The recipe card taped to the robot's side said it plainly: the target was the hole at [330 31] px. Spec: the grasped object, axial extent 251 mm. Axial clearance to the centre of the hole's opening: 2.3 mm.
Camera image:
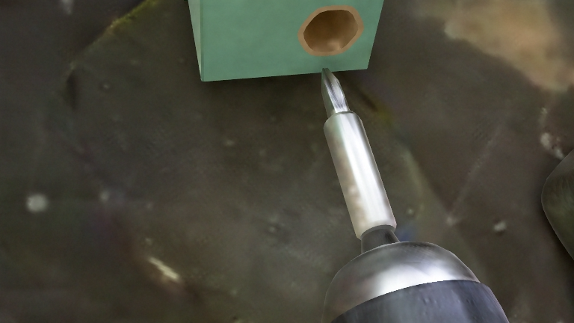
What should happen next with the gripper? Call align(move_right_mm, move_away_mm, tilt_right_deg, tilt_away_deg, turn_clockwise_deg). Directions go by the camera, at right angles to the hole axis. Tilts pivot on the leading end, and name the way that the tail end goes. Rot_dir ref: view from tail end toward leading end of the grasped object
align(4.6, -9.6, -1, -3, 0)
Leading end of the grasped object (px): (324, 68)
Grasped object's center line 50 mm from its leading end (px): (379, 234)
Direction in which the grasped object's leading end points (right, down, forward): [-0.21, -0.81, 0.55]
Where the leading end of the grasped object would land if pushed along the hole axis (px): (322, 62)
